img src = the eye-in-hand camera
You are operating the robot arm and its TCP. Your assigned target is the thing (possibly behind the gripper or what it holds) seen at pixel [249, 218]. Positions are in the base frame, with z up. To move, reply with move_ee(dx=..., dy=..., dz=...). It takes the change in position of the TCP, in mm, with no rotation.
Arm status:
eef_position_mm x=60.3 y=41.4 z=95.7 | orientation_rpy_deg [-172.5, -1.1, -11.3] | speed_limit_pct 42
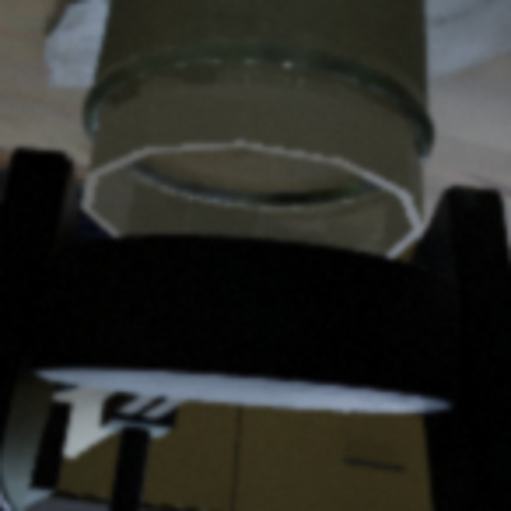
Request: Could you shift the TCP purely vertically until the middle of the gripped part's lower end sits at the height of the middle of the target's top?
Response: move_ee(dx=0.0, dy=0.0, dz=-7.5)
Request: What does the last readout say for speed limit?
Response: 42%
